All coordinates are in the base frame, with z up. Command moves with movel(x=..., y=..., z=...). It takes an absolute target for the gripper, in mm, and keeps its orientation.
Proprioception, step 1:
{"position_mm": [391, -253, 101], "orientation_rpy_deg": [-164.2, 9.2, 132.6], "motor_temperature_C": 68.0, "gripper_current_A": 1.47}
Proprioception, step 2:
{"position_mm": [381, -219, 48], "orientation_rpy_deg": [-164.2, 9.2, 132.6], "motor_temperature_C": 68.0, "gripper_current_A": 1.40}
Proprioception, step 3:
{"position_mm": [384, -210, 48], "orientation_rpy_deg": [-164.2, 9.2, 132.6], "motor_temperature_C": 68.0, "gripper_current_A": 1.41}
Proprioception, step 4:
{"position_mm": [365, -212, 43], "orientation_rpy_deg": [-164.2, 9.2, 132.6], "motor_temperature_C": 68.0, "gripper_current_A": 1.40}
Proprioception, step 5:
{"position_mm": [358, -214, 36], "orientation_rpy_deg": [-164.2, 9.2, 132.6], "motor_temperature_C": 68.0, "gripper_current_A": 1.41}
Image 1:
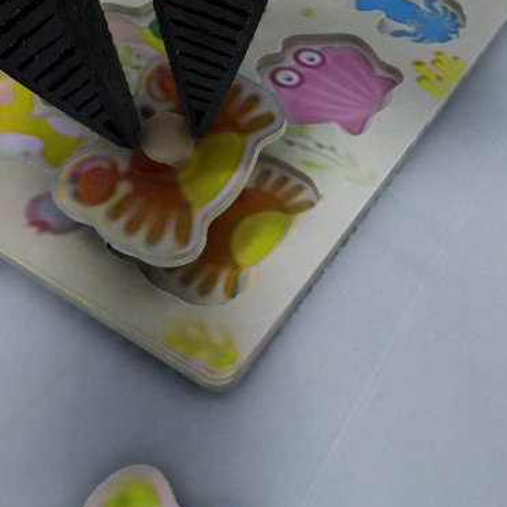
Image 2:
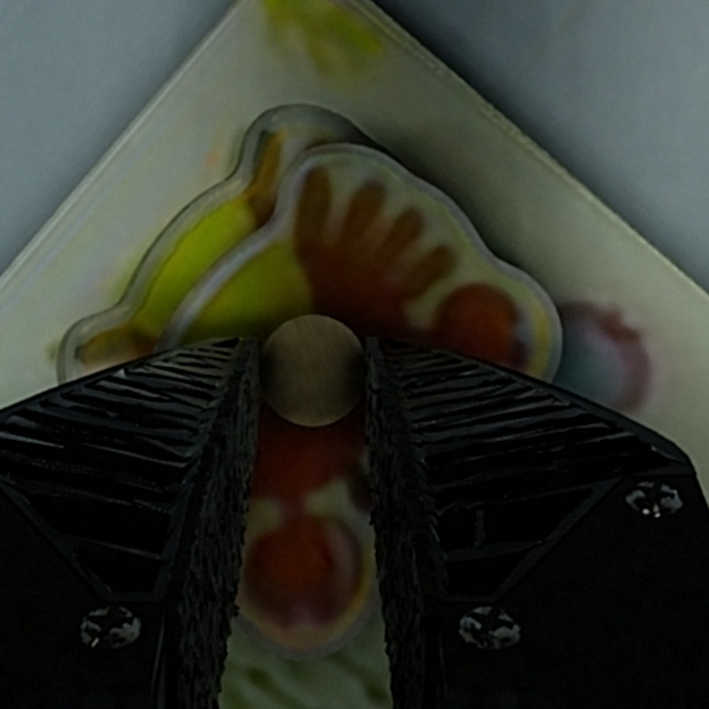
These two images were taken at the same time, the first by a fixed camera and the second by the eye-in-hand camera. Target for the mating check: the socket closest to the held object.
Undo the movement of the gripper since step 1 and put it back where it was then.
movel(x=391, y=-253, z=101)
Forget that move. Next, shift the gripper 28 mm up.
movel(x=358, y=-214, z=64)
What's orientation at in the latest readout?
[-164.2, 9.2, 132.6]
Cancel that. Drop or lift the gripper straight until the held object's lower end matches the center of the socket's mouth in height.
movel(x=358, y=-214, z=17)
